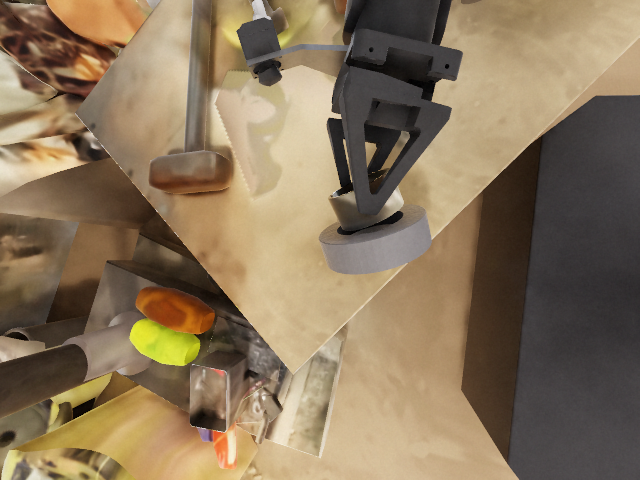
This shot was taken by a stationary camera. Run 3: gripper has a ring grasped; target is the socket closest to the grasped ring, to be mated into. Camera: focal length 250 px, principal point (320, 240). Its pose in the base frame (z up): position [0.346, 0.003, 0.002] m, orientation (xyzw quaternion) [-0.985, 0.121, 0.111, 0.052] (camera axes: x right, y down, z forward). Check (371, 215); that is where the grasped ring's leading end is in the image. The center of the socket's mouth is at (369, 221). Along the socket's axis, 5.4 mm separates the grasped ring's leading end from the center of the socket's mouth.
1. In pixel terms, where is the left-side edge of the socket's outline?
(336, 230)
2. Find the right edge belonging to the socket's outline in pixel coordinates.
(402, 212)
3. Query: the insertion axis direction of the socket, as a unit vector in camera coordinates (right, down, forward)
[0.30, 0.91, 0.28]
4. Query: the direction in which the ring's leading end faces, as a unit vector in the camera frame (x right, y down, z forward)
[0.44, 0.86, 0.26]
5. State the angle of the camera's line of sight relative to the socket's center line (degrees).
75°
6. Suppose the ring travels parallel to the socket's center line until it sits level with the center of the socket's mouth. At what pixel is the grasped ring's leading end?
(373, 220)
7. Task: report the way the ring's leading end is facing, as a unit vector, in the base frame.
[0.15, -0.89, -0.42]
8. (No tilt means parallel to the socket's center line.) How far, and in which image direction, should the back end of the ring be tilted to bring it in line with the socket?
9° to the right
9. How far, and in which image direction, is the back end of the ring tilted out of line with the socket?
9° to the left
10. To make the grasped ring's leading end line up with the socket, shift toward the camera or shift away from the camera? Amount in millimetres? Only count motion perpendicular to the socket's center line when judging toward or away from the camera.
Can't tell exactly from this view: probably between 9.0 mm toward and 5.0 mm away. I'd look again from closer, or from another side.
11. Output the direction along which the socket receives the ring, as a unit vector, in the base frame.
[0.00, -0.91, -0.41]
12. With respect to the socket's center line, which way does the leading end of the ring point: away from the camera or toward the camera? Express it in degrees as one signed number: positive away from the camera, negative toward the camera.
1
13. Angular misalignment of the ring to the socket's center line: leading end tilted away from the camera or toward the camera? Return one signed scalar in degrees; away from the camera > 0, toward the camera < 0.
1
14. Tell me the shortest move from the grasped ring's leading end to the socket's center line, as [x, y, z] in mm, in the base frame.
[-3.8, 0.2, -0.5]
